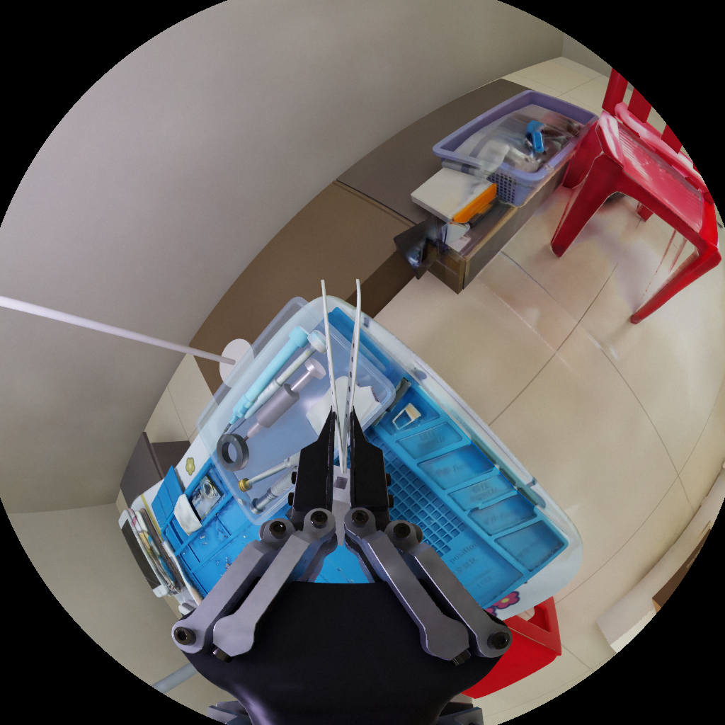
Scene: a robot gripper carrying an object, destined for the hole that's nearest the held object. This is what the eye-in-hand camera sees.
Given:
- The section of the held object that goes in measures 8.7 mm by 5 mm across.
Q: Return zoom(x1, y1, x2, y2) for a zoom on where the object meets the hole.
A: zoom(280, 410, 380, 510)
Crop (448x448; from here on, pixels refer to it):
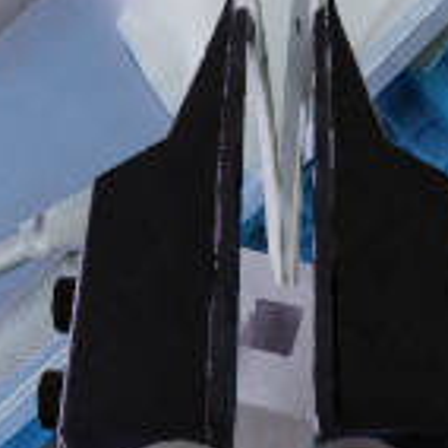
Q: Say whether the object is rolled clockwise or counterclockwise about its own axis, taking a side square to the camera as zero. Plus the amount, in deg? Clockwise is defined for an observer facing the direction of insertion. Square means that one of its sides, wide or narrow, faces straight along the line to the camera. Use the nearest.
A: Counterclockwise, 10°
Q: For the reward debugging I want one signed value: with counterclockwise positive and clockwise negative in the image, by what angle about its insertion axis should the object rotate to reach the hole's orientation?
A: -24°
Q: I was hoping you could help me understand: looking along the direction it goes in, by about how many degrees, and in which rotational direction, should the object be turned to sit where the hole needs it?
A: 24° clockwise
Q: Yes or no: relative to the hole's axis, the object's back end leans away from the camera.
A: No
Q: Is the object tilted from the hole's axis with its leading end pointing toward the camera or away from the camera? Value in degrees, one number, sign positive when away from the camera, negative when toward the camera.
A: 10
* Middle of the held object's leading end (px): (283, 265)
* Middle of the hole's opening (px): (272, 326)
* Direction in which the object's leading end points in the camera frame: [-0.04, 0.90, 0.44]
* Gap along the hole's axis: 12 mm
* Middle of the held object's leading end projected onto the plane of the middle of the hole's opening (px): (274, 326)
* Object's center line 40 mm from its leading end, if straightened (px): (320, 13)
